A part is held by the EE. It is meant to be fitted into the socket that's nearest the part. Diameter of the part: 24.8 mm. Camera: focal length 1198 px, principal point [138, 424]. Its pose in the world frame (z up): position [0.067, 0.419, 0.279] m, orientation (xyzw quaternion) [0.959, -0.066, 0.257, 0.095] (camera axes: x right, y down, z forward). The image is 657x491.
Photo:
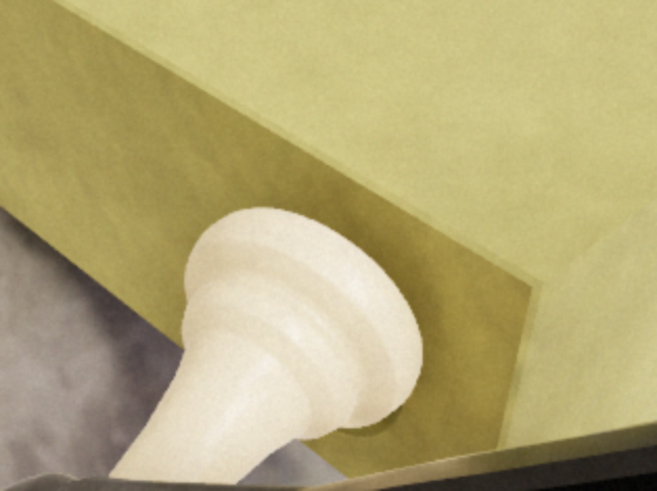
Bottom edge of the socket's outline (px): [380, 433]
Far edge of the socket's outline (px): [258, 362]

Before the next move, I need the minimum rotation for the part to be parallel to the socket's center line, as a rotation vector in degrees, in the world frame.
[3, -8, -11]
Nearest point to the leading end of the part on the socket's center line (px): [267, 357]

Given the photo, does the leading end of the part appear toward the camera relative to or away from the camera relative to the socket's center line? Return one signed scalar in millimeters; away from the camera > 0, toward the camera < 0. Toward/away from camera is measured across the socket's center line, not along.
-13.2

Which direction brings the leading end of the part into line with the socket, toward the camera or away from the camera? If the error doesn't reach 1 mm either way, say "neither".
Away

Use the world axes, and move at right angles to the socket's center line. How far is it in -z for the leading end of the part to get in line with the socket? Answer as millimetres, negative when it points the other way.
11.3

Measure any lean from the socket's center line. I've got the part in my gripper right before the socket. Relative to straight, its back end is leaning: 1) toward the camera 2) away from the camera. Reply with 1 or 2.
1
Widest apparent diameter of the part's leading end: 258 px
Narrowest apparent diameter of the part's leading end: 143 px
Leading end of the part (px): [312, 306]
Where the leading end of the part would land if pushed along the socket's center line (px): [356, 275]
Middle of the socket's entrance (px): [308, 328]
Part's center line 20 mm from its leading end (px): [191, 453]

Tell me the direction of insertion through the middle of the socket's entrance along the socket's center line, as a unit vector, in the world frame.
[0.93, 0.37, 0.00]

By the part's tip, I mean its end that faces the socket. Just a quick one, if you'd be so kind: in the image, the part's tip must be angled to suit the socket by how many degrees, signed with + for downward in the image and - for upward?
+14°

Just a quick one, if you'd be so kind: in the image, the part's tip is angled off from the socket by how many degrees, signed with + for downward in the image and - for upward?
-14°

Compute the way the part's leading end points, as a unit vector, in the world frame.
[0.83, 0.54, -0.14]
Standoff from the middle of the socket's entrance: 6.1 mm
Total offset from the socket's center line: 13.3 mm
